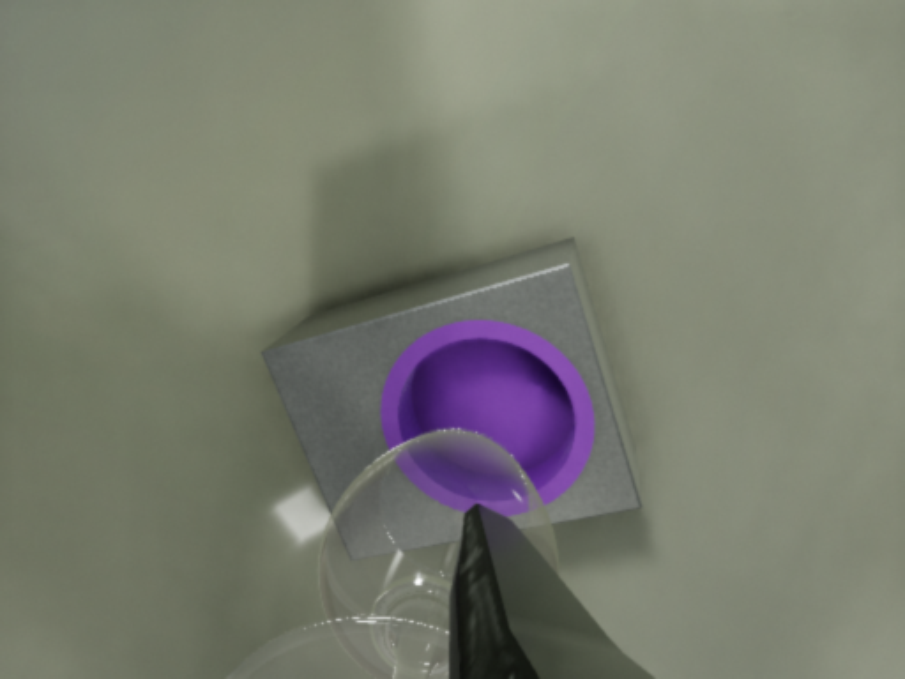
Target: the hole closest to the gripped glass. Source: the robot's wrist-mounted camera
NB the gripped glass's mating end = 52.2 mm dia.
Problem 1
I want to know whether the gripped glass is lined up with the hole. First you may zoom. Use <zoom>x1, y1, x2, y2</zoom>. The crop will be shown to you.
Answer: <zoom>200, 169, 710, 679</zoom>
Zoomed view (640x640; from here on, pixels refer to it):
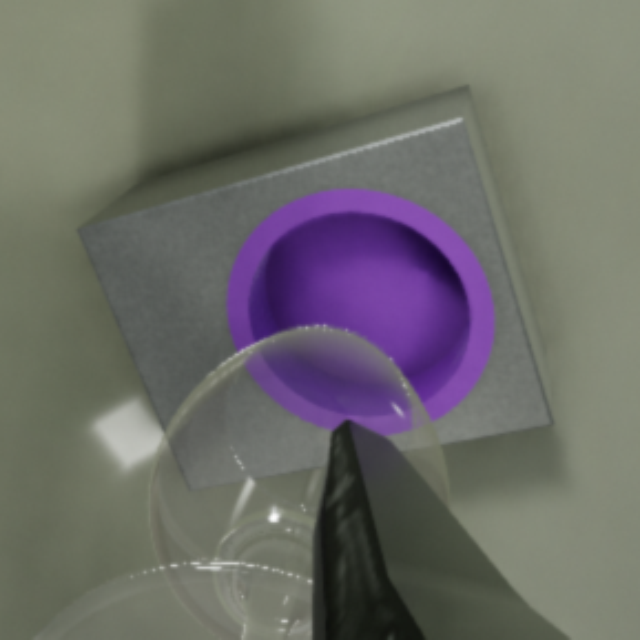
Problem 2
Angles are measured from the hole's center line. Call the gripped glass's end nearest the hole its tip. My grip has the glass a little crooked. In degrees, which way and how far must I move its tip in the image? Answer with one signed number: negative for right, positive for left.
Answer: -2°
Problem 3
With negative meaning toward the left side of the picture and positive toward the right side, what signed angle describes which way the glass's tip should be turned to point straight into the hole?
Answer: +2°
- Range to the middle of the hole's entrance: 21.6 cm
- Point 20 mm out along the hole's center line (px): (343, 357)
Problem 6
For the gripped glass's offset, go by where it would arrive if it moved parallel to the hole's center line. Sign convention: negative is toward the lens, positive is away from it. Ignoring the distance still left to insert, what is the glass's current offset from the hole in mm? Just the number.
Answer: 24.5
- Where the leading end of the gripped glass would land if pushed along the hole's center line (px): (325, 398)
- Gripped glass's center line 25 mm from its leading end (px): (309, 457)
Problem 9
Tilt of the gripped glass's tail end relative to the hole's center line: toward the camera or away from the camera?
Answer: Toward
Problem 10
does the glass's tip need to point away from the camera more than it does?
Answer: no
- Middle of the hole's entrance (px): (356, 318)
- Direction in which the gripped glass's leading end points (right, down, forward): [0.08, -0.11, 0.99]
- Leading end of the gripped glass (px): (318, 418)
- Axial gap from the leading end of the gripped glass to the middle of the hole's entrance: 0.94 cm
